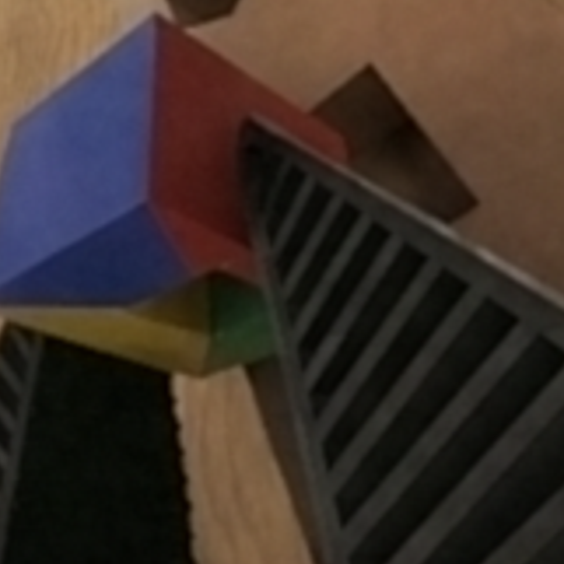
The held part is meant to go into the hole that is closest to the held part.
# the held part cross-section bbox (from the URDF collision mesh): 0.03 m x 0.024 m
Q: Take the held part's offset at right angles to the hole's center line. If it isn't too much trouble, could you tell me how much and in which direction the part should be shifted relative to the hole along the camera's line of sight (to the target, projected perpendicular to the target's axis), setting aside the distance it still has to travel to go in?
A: 2.7 mm toward the camera

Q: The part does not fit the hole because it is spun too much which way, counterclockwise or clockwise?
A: clockwise

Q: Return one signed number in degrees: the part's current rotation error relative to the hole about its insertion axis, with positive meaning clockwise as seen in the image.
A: 14.6

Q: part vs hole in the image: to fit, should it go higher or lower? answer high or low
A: high

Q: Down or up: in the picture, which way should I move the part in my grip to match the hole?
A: up

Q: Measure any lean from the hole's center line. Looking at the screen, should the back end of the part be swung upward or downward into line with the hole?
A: downward

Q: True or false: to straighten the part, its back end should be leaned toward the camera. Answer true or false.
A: true

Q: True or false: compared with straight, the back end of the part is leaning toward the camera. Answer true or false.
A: false
